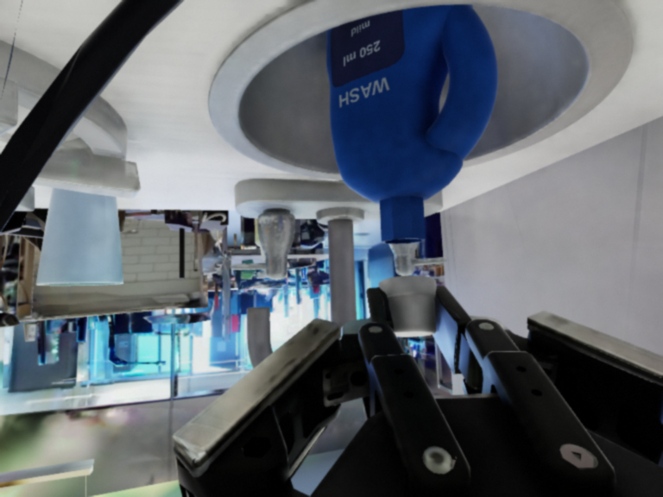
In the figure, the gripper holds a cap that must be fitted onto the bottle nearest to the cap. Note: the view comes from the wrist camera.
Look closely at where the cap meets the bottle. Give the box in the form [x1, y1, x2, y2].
[320, 190, 470, 340]
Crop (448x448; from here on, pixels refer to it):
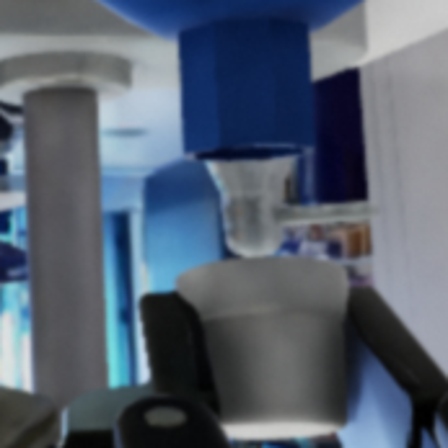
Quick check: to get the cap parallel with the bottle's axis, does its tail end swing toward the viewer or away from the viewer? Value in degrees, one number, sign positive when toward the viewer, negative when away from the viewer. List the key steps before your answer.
If it were straight, the cap would be seen about 89° from end-on
It's seen about 76° from end-on
Its tail end leans 89 - 76 = 13° toward the viewer, so its leading end points away from the viewer
=> -13
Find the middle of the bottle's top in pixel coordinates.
(249, 154)
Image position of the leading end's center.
(259, 276)
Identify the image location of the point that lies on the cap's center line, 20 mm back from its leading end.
(269, 410)
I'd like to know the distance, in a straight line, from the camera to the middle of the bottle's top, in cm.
16.7 cm
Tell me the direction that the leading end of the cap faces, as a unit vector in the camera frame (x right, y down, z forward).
[-0.01, -0.94, 0.33]
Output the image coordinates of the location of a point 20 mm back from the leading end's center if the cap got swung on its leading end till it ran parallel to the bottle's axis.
(267, 411)
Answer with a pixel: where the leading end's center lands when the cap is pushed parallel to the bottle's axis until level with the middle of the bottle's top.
(252, 158)
